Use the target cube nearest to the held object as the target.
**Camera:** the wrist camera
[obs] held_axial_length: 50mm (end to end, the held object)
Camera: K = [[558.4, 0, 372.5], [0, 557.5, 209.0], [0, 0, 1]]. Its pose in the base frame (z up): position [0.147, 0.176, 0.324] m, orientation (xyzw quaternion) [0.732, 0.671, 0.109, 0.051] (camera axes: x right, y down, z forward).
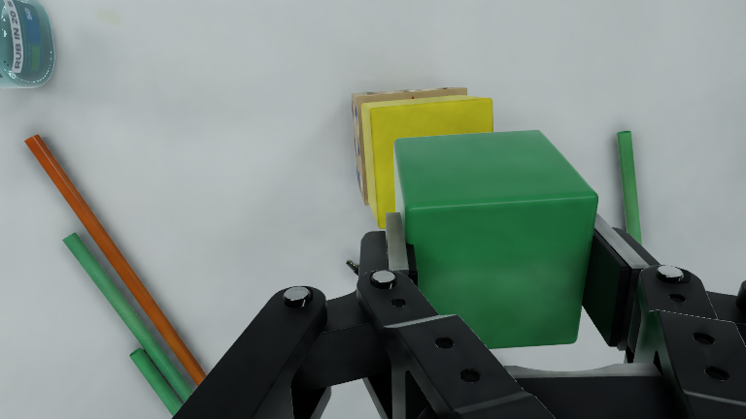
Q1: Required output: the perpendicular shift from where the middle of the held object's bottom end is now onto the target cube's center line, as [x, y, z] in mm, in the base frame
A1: [-7.3, -3.6, 0.0]

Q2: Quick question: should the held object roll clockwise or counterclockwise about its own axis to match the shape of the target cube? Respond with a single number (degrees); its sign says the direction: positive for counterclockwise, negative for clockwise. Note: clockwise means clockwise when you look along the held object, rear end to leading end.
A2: 1

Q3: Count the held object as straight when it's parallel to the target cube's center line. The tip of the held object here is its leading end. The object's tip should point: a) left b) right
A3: a

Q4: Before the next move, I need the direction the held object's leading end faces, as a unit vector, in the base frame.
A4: [-0.25, 0.07, -0.97]

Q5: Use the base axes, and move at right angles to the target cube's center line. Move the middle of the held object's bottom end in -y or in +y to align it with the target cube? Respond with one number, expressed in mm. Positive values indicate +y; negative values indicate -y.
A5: -4

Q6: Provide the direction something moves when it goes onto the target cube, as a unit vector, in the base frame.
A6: [0.00, 0.00, -1.00]

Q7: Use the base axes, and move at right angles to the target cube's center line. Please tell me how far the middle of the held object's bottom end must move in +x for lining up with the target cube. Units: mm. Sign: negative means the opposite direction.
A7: -7

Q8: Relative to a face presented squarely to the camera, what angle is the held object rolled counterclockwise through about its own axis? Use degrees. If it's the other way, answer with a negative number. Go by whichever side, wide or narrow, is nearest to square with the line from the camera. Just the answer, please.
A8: -21

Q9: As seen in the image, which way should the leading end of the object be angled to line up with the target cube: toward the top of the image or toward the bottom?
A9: bottom

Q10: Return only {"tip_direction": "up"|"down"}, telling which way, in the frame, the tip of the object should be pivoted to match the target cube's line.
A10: {"tip_direction": "down"}

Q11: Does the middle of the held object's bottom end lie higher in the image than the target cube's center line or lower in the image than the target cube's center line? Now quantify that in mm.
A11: lower, 7 mm

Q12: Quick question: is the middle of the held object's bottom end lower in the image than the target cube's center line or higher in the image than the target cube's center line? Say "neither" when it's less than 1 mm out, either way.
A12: lower

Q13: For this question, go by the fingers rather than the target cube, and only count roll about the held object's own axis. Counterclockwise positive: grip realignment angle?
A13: -2°

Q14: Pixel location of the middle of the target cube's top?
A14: (435, 164)

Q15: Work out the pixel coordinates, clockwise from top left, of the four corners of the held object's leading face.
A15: (393, 136), (541, 127), (529, 253), (397, 261)

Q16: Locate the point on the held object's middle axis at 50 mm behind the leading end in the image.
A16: (498, 281)

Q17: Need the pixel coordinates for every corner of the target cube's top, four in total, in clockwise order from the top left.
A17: (369, 107), (493, 97), (496, 218), (378, 230)

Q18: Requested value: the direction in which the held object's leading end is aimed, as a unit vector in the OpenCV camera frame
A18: [-0.03, -0.46, 0.89]

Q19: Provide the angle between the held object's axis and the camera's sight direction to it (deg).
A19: 29°

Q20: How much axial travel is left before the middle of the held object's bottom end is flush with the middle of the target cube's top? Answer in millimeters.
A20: Hard to tell from nearly end-on: probably 20 to 43 mm. A side view would settle it.

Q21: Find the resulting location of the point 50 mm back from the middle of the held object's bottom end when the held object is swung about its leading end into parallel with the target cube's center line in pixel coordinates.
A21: (513, 237)

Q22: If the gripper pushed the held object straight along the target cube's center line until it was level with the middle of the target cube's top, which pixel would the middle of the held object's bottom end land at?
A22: (444, 181)
